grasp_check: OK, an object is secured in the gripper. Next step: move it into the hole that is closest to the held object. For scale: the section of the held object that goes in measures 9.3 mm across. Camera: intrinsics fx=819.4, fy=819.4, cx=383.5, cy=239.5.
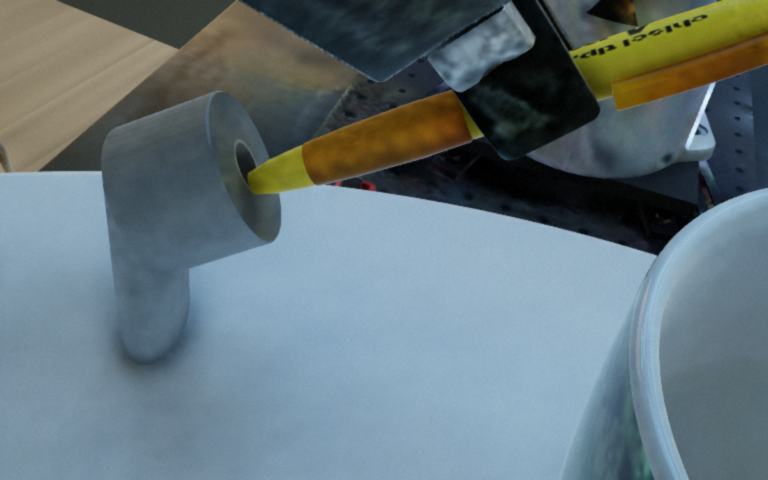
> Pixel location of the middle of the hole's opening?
(247, 166)

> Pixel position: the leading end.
(250, 184)

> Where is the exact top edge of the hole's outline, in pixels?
(239, 142)

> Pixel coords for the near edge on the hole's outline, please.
(239, 169)

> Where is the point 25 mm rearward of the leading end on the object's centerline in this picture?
(353, 150)

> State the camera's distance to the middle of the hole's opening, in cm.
19.4 cm

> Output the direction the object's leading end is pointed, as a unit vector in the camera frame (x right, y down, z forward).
[-0.94, 0.28, 0.21]

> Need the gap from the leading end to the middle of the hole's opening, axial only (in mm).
1.4

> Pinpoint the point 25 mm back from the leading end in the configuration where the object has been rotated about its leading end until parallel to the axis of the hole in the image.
(353, 149)

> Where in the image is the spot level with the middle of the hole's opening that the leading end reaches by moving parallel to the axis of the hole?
(245, 185)

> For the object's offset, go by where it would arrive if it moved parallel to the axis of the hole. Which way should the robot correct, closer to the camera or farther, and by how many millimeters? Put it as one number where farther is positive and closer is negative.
+6.0 mm

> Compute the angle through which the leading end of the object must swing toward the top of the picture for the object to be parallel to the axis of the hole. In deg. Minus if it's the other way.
-0.5

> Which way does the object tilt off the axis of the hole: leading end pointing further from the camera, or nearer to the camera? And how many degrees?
0.7 deg further

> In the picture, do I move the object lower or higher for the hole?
Move it higher in the picture.

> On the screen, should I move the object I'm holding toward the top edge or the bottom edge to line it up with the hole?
top
